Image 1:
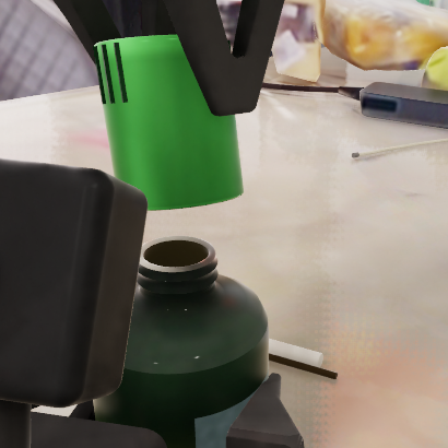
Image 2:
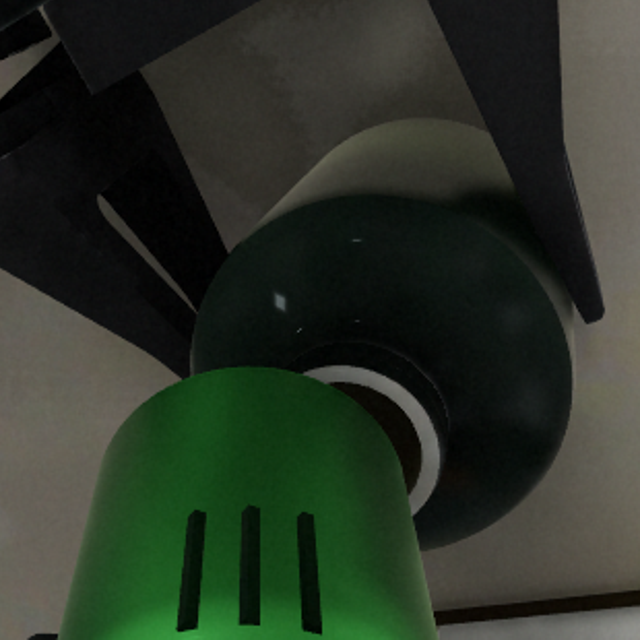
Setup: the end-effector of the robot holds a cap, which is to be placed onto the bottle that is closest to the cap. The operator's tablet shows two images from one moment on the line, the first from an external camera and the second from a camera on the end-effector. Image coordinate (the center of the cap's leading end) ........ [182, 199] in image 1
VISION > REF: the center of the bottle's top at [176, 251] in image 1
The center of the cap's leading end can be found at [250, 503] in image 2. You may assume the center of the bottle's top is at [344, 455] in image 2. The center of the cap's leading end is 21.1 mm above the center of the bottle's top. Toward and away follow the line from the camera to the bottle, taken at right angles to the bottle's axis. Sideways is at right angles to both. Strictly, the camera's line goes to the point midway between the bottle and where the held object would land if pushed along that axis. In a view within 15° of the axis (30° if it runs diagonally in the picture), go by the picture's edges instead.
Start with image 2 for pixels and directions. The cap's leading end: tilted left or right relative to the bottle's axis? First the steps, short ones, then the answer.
Leading end at [250, 503]
20 mm back along its center line: [249, 612]
If it were straight, that would be at [201, 595]
The difference has a component of 50.2 px right
At about 9.83 px/mm, that's 50.2 / 9.83 = 5.1 mm
Its rear end leans asin(5.1 / 20) = 15° that way, so its leading end points left
=> Left
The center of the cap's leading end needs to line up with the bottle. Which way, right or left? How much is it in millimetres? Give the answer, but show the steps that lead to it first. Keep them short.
Leading end at [250, 503], bottle at [344, 455]
Gap along the axis ≈ 21.1 mm
Pushed straight on, it lands at [289, 429]
Its miss has a component of 61.2 px left
Scale that way ≈ 7.43 px/mm
Offset = 61.2 / 7.43 = 8.2 mm
=> Right, 8.2 mm
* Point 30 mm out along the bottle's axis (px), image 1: [171, 162]
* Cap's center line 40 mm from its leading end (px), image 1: [163, 59]
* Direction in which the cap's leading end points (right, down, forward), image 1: [0.07, 0.96, 0.26]
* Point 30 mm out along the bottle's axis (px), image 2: [298, 573]
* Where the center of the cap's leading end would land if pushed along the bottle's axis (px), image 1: [185, 261]
